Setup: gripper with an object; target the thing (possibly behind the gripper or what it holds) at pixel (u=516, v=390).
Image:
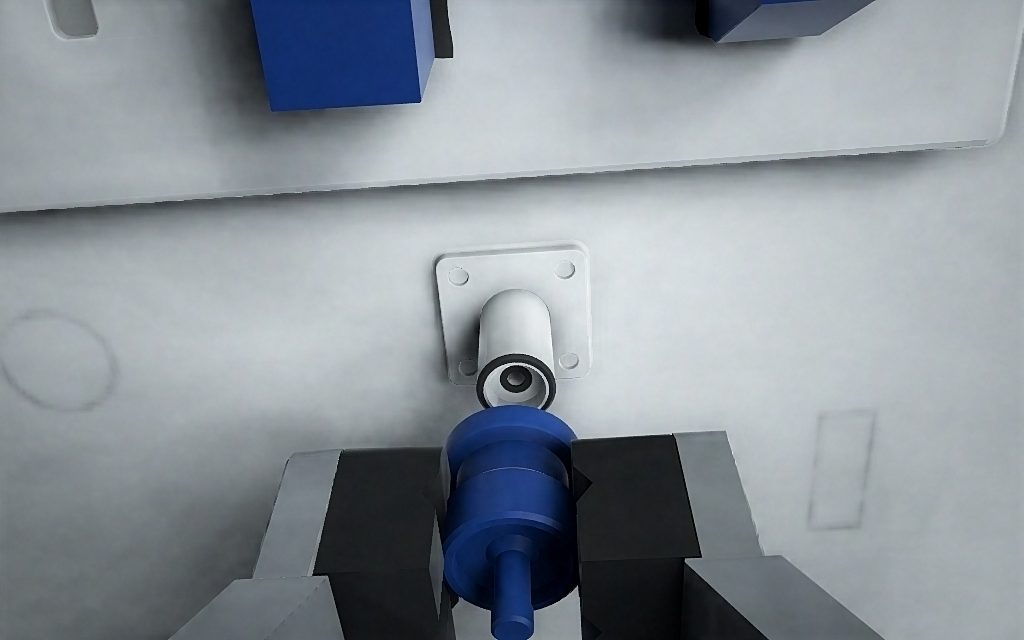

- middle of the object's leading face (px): x=512, y=456
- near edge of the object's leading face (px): x=511, y=401
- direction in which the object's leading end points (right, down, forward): [0.00, -0.55, 0.84]
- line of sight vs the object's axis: 41.8°
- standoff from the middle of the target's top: 3.2 mm
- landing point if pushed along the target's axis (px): x=512, y=438
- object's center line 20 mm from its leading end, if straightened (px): x=514, y=598

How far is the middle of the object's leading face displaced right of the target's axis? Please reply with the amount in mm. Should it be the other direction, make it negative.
-0.5

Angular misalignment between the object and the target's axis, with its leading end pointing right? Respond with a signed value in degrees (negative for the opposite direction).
+0.5

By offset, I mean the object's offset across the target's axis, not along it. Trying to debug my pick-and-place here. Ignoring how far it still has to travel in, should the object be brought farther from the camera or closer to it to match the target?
Closer

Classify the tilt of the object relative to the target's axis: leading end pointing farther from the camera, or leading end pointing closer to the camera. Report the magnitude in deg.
closer, 4.8°

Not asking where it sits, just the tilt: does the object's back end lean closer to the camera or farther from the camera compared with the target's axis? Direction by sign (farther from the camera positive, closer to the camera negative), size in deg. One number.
+4.8
